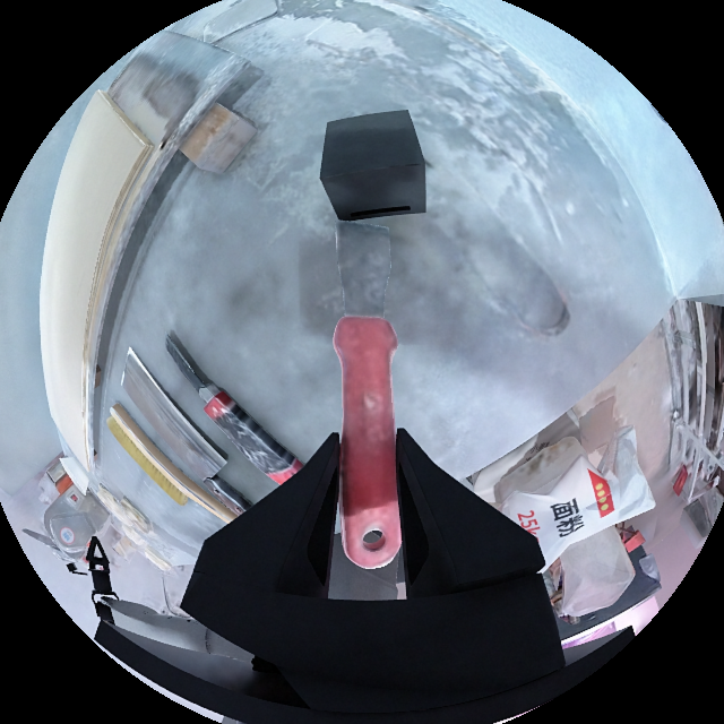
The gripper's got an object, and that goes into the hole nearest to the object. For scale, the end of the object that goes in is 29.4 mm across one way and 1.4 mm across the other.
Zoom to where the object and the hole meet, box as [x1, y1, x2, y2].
[240, 140, 570, 470]
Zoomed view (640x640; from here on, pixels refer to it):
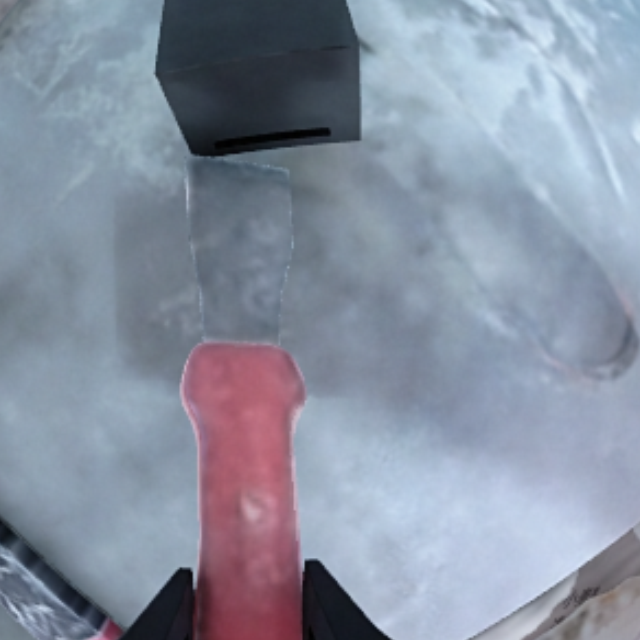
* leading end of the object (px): [237, 161]
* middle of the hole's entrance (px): [271, 137]
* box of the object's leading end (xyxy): [185, 153, 288, 169]
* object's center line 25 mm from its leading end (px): [240, 237]
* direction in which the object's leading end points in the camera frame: [-0.03, -0.99, 0.15]
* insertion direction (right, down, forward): [-0.02, -0.98, 0.19]
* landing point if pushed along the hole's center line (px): [237, 153]
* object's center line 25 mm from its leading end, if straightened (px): [239, 235]
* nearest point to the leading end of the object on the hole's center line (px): [272, 145]
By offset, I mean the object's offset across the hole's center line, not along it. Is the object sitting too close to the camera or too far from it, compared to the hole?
Too far
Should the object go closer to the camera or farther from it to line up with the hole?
Closer
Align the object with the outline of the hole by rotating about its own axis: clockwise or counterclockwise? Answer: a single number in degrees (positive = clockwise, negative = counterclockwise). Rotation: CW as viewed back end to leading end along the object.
-26
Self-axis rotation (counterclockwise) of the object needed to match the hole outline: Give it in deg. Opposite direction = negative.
26
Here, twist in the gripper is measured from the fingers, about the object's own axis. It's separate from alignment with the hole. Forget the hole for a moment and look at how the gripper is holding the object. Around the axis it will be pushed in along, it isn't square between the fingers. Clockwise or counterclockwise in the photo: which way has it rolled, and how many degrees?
clockwise, 16 degrees
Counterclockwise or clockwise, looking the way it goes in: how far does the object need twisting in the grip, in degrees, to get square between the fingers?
counterclockwise, 16 degrees
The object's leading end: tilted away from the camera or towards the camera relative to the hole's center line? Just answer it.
towards
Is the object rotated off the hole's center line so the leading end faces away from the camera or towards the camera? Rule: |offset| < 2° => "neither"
towards
